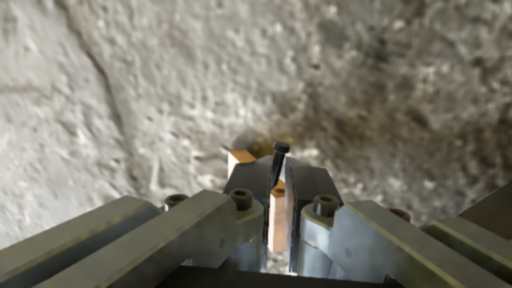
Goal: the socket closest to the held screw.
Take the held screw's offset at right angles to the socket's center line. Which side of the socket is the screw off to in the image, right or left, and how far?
Left, 4.2 mm
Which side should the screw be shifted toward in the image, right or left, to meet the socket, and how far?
Right, 4.2 mm
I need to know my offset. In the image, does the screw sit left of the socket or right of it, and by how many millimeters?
Left of it, 4.2 mm
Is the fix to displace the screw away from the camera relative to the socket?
Yes
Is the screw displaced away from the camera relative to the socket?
No
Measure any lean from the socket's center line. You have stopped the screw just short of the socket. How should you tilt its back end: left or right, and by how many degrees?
Left, 11°
